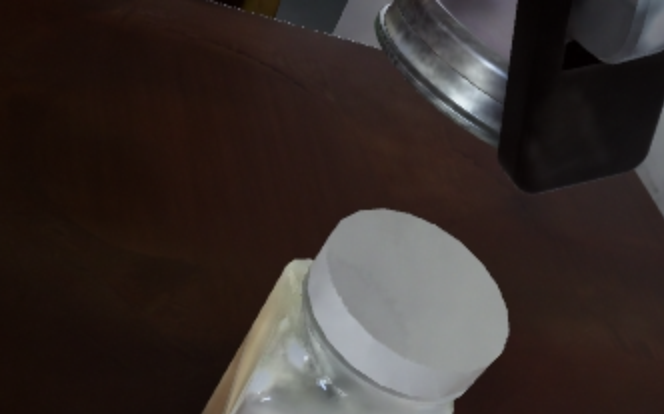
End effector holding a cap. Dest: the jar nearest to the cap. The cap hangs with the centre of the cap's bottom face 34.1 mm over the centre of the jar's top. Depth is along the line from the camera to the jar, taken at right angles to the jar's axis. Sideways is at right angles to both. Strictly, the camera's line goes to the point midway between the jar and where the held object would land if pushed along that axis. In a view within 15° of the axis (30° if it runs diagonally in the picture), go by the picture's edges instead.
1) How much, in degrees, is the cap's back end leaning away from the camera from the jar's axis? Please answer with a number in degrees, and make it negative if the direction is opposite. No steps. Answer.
6.6
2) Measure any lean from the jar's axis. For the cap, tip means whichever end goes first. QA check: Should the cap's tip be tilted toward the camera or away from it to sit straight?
The tip should be tilted 6.6° away from the camera.
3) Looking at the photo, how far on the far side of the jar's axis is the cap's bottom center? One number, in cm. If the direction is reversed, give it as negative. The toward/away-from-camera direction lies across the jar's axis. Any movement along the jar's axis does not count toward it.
0.9
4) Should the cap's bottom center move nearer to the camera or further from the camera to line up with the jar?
Nearer
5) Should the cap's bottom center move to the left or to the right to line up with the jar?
Right
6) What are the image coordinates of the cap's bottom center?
x=490, y=90
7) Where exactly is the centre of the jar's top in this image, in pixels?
x=421, y=285
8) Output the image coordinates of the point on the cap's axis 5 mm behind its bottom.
x=507, y=64
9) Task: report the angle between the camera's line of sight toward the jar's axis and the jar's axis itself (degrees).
52.0
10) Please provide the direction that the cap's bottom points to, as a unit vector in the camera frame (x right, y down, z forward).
[-0.47, 0.66, 0.58]
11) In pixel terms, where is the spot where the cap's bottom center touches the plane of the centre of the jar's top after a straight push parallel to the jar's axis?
x=394, y=228
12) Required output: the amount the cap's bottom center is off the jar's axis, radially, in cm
1.4
